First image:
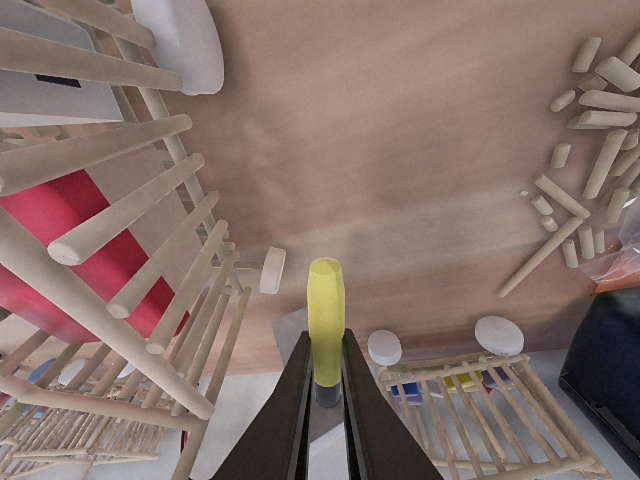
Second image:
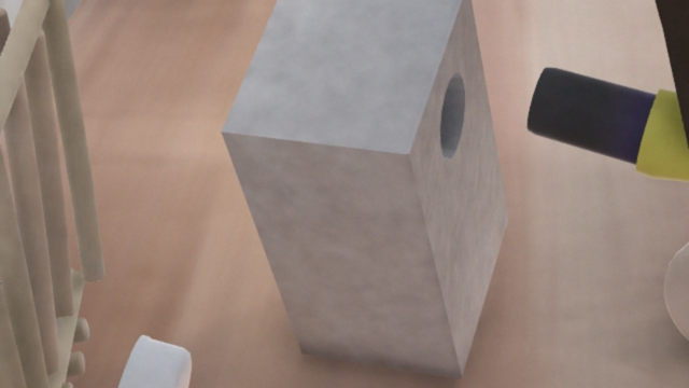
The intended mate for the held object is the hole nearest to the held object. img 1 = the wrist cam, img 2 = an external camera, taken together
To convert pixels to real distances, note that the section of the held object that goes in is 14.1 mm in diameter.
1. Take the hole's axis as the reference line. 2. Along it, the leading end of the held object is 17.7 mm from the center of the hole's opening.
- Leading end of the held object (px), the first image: (327, 392)
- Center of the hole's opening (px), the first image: (327, 390)
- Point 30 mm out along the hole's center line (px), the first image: (325, 371)
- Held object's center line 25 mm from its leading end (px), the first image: (326, 365)
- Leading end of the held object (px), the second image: (537, 98)
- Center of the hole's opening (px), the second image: (453, 116)
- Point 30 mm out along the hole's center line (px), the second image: (597, 132)
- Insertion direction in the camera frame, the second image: [-0.94, -0.12, 0.31]
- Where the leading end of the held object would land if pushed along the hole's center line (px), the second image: (452, 89)
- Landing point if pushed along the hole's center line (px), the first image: (328, 402)
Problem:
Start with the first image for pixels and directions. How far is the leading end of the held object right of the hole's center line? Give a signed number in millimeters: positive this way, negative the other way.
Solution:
0
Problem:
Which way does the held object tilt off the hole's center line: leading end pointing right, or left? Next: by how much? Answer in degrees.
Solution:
1° left
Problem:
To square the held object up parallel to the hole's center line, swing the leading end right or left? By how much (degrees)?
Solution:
1° right
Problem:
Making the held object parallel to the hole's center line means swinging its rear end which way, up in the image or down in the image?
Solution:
Down
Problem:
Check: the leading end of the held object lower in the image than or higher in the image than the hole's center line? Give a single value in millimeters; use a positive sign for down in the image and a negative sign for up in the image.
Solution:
6
